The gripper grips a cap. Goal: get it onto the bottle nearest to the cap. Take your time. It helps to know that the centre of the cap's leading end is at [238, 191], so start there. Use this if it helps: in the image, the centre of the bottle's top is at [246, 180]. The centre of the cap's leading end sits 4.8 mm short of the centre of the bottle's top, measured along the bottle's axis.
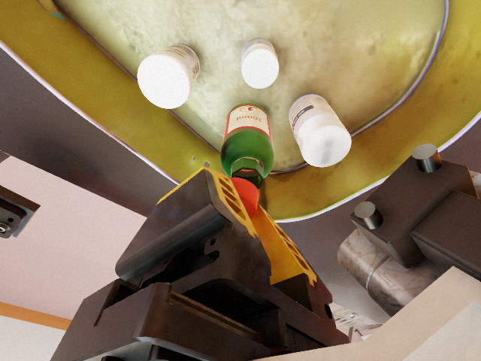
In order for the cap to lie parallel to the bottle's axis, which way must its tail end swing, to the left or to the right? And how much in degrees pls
right, 9°
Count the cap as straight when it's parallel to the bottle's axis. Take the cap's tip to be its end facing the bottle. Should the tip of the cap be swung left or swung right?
It should be swung left.
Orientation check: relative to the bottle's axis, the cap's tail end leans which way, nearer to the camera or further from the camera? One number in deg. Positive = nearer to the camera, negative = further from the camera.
-8
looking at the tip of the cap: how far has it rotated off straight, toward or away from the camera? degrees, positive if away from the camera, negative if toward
-8°
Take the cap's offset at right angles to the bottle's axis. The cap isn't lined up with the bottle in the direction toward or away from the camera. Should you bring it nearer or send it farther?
Nearer
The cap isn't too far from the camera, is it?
Yes, it is.
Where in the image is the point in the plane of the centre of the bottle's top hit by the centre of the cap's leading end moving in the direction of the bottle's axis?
[238, 187]
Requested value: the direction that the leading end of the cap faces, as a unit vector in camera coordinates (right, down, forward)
[0.19, -0.71, 0.68]
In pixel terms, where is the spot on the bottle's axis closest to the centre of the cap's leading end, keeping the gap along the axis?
[246, 185]
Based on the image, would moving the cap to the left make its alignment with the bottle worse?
Yes
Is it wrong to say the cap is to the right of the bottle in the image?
Yes
